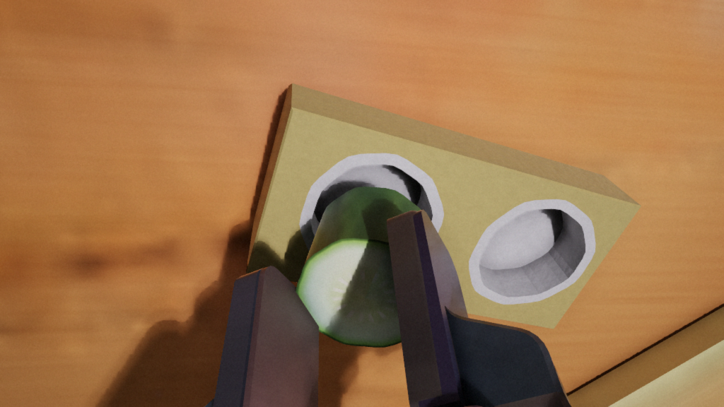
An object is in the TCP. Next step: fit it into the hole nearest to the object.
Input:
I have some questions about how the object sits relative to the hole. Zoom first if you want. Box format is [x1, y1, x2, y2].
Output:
[270, 110, 470, 310]
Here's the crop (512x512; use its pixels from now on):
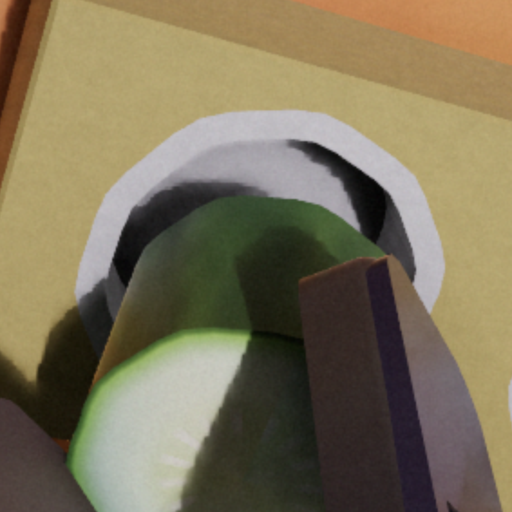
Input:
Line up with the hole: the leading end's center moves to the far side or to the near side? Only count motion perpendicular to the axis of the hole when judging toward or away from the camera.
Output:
Near side
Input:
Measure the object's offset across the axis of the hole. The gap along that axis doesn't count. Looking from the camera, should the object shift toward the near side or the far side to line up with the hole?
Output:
Near side
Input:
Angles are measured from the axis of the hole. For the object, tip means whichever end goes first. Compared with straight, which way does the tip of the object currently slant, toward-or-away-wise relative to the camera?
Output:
Away from the camera
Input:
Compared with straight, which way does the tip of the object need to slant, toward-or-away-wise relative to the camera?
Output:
Toward the camera
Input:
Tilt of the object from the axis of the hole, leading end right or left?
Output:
Right
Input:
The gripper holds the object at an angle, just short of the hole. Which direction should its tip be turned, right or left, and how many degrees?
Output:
Left, 13 degrees
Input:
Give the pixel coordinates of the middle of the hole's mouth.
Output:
(261, 280)
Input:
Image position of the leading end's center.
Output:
(267, 331)
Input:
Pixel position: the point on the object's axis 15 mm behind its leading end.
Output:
(251, 423)
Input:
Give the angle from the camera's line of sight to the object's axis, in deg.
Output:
34 degrees
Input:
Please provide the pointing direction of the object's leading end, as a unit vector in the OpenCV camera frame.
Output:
[0.12, -0.49, 0.87]
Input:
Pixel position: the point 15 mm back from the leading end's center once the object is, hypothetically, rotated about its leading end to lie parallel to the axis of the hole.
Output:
(290, 426)
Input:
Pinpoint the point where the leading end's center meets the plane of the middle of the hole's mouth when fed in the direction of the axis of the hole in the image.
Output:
(259, 300)
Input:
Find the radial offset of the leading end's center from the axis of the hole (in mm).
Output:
3 mm
